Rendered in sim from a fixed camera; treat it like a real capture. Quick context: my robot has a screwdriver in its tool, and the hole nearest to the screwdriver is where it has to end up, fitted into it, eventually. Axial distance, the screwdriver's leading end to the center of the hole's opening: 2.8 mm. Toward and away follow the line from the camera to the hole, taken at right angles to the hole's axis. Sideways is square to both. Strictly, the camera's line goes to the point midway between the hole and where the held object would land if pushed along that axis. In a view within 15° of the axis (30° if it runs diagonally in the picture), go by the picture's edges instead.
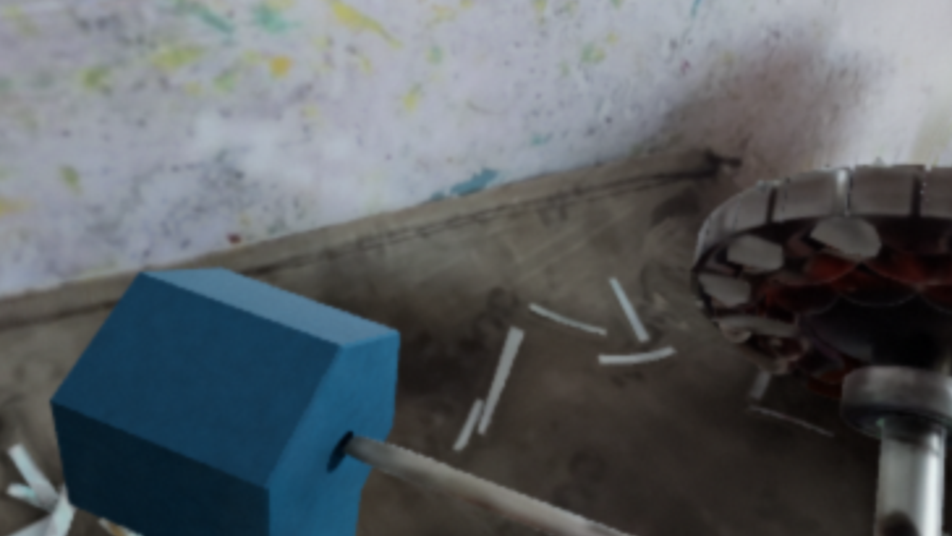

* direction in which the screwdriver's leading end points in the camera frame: [-0.93, -0.25, 0.28]
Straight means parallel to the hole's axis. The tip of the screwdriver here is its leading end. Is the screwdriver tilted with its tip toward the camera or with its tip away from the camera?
It's tilted 6° with its tip away from the camera.
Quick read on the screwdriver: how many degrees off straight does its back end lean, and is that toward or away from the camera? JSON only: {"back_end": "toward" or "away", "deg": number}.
{"back_end": "toward", "deg": 6}
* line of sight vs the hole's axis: 70°
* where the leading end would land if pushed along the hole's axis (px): (332, 436)
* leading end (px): (348, 443)
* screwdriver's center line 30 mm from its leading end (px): (534, 513)
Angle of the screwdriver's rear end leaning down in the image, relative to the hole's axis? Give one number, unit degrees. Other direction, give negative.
0
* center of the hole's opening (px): (340, 451)
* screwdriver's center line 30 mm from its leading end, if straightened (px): (537, 516)
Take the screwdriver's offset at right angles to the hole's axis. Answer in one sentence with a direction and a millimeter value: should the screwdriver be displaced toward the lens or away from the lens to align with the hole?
It should be displaced 5.9 mm away from the lens.
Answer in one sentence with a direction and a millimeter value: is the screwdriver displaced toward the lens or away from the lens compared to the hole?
It is displaced 5.9 mm toward the lens.
